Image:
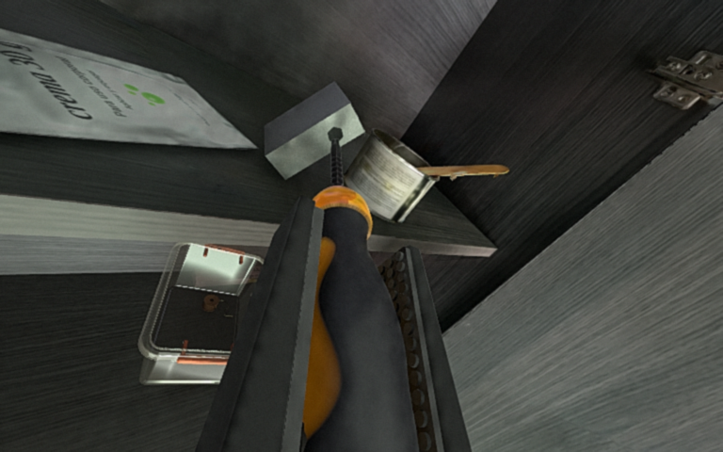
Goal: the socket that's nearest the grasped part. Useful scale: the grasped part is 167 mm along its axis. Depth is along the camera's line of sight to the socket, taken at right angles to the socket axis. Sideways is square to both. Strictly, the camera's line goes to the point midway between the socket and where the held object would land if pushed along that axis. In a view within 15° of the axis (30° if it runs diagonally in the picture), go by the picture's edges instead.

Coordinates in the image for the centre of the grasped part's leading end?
(335, 139)

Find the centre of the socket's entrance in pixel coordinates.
(335, 134)

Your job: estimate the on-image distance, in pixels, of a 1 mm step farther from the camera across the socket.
1.6

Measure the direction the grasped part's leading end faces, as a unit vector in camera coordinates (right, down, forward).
[-0.08, -0.66, 0.74]

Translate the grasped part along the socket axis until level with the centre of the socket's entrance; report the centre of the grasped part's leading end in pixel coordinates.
(334, 136)

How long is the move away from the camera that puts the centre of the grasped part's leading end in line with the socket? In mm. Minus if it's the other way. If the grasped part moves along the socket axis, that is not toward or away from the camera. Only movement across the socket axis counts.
-0.3

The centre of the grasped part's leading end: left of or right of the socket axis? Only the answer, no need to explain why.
left

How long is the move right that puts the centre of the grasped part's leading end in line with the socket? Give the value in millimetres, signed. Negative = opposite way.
+1.1
